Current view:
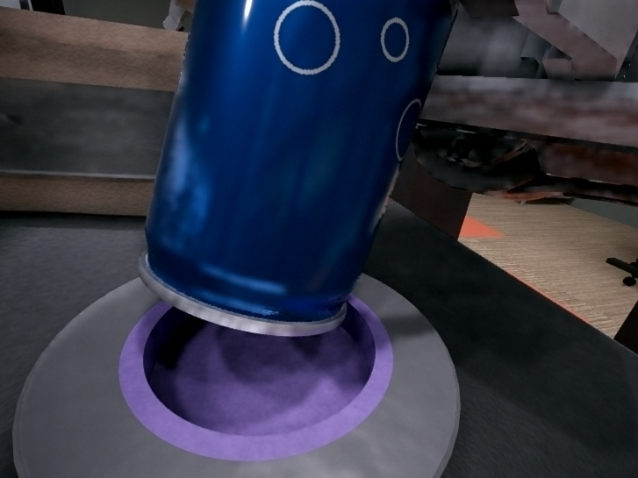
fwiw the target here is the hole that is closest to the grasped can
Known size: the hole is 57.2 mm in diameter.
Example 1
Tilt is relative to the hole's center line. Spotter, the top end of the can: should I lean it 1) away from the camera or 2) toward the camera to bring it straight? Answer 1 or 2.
2
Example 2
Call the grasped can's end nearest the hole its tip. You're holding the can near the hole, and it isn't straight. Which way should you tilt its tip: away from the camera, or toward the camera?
away
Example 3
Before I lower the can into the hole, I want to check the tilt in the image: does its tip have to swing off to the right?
Yes
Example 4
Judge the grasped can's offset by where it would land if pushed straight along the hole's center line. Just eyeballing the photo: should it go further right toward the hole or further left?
It should go further right.
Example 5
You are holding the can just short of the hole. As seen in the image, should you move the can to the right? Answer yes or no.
Yes
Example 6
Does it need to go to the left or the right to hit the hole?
right
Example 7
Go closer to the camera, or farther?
Closer.
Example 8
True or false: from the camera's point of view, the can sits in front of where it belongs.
False
